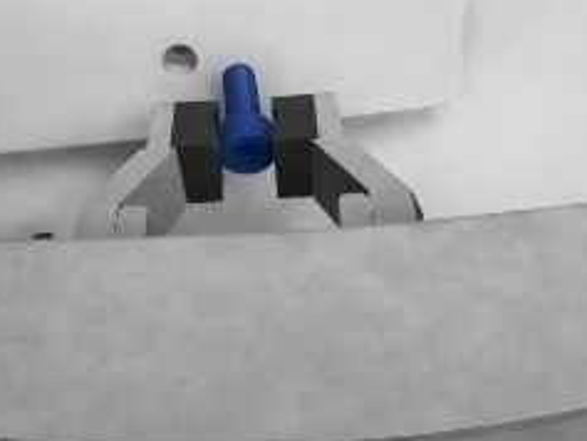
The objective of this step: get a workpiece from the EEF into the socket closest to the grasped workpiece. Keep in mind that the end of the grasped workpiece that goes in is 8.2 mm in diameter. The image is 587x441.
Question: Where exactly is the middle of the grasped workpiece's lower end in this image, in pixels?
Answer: (238, 76)
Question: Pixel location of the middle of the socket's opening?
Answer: (179, 61)
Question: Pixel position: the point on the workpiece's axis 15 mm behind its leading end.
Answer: (243, 116)
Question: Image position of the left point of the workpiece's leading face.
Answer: (222, 76)
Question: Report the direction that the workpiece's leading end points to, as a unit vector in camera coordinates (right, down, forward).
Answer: [-0.10, -0.65, 0.75]
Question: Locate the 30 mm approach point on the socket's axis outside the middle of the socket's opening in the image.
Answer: (176, 122)
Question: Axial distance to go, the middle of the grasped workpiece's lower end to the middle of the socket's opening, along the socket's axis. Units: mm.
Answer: 4.9 mm
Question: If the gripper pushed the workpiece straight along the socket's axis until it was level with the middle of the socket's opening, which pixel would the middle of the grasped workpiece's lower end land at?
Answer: (237, 67)
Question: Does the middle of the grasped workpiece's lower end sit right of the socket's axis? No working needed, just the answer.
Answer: yes
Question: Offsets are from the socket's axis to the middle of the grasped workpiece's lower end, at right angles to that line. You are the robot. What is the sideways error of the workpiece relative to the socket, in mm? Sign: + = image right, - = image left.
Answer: +14.9 mm
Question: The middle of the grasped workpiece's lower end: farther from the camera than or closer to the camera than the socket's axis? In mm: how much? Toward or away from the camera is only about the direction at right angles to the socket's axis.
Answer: 2.3 mm farther
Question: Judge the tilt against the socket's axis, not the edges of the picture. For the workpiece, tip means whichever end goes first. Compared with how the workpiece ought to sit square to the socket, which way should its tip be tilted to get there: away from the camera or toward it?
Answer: Away from the camera
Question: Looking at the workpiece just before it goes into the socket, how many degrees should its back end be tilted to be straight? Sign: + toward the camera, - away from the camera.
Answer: +12.0°
